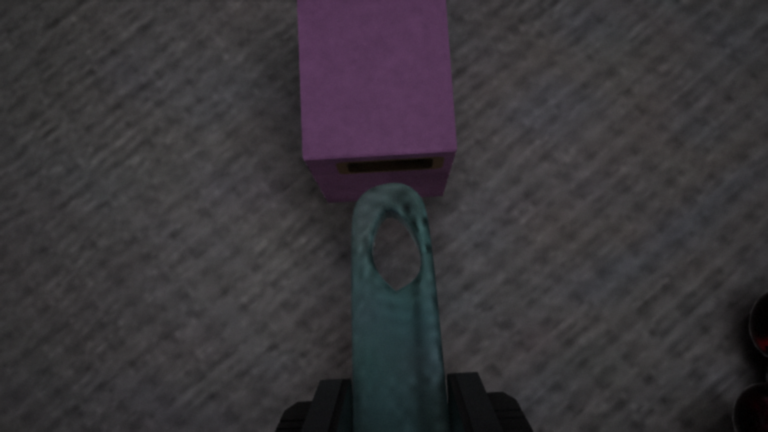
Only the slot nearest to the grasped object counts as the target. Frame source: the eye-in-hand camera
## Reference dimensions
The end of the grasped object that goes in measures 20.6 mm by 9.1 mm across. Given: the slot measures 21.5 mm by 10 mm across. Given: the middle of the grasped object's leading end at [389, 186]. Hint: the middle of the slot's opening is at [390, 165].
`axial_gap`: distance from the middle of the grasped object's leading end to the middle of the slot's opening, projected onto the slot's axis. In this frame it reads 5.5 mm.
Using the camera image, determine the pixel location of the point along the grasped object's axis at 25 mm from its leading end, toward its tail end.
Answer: [395, 285]

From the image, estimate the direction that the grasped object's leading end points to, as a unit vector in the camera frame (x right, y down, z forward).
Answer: [-0.05, -0.96, 0.26]

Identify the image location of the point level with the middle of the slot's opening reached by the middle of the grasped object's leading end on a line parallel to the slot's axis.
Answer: [388, 165]

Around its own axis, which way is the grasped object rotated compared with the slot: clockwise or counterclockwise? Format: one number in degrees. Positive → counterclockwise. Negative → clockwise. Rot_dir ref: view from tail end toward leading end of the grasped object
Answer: 0

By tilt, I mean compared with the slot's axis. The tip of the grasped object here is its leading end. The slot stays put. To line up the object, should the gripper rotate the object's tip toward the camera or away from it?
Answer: Rotate the tip 5° toward the camera.

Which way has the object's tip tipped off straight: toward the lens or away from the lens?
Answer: Away from the lens, by 5°.

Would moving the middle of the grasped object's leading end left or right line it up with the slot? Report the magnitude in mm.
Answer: 1 mm right

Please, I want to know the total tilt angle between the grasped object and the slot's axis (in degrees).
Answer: 5
